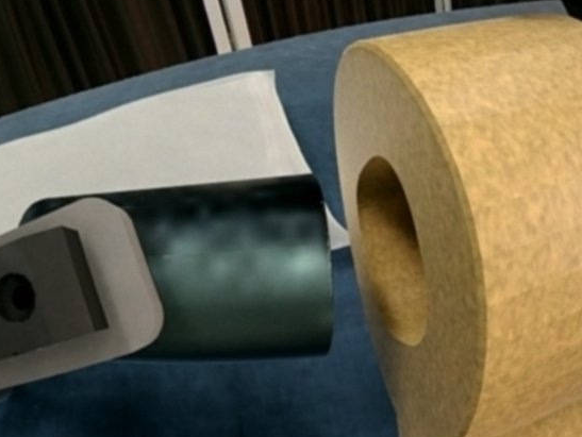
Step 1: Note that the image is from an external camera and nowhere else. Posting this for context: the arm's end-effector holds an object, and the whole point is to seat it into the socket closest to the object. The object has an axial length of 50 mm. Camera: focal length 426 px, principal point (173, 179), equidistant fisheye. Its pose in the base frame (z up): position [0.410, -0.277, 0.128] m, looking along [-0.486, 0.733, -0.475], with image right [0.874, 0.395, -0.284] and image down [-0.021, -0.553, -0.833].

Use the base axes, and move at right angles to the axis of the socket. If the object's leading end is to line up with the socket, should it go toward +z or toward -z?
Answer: -z
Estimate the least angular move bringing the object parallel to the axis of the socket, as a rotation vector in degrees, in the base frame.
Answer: [2, -6, 3]
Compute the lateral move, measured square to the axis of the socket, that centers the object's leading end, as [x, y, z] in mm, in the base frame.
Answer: [0.0, -0.1, -0.7]
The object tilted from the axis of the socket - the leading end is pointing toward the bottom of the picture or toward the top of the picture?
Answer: down
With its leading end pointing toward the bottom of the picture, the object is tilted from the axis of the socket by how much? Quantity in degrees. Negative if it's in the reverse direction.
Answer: 7
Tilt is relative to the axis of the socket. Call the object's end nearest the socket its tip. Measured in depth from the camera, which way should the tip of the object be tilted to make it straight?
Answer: Toward the camera
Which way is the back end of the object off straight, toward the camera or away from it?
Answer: Toward the camera, by 2°.
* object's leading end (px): (316, 265)
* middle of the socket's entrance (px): (385, 252)
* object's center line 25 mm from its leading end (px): (180, 275)
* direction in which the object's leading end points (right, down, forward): [0.98, -0.09, -0.20]
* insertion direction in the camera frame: [0.96, -0.21, -0.20]
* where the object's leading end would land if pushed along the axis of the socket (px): (385, 249)
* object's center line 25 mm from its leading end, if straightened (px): (182, 290)
